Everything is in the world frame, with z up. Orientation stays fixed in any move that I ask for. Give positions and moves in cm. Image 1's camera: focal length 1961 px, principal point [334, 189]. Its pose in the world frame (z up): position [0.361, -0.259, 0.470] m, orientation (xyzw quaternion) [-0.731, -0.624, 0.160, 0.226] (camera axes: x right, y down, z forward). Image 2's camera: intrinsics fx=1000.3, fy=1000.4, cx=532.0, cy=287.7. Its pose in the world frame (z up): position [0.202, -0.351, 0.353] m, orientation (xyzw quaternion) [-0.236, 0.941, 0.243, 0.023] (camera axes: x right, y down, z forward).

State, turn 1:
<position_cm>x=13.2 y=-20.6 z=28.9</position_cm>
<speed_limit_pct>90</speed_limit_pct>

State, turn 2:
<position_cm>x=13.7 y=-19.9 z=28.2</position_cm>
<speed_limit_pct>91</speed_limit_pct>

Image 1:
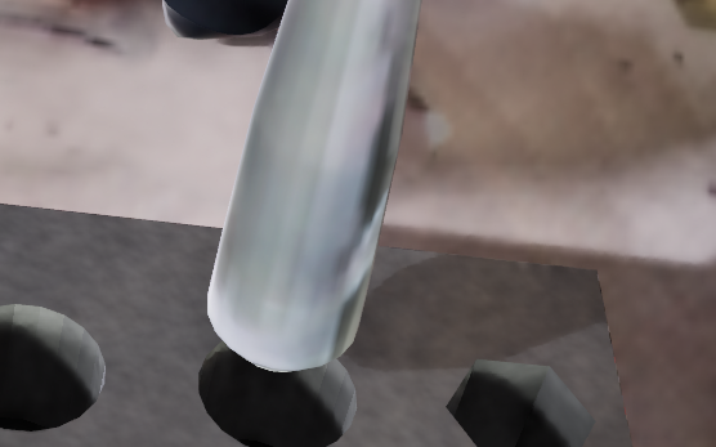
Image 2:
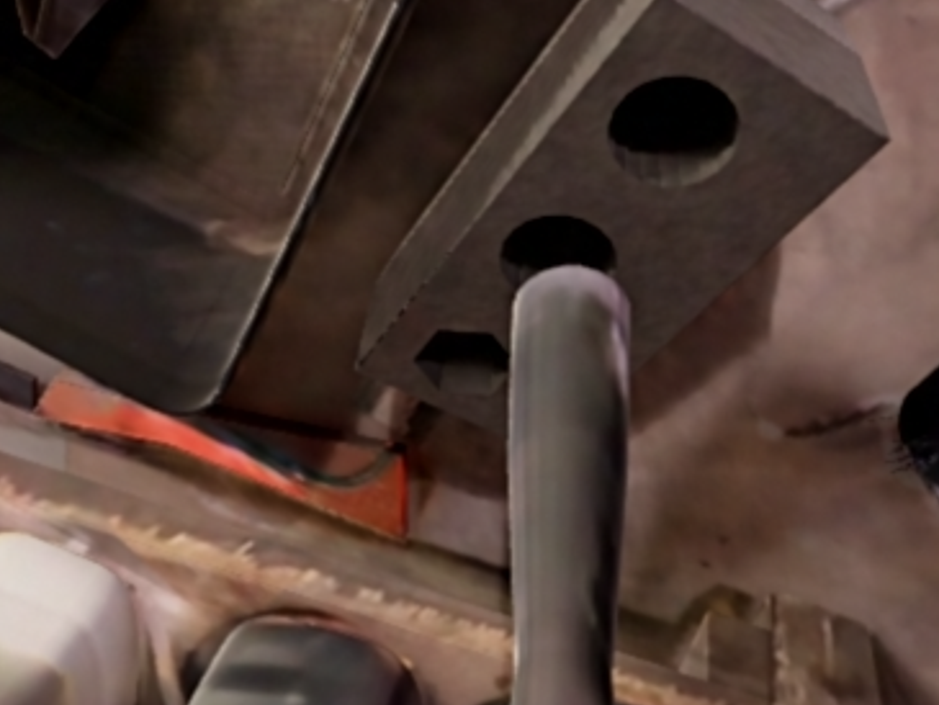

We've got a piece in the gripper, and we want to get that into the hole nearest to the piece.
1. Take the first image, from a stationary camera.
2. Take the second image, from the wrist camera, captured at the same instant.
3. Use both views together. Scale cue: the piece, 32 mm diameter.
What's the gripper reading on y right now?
-19.9
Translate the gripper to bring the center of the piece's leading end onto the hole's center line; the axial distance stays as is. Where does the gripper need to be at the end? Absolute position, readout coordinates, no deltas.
x=14.1 y=-19.7 z=28.2
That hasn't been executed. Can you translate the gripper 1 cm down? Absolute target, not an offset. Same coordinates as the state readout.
x=13.7 y=-19.9 z=27.2
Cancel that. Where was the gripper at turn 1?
x=13.2 y=-20.6 z=28.9
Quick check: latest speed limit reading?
91%
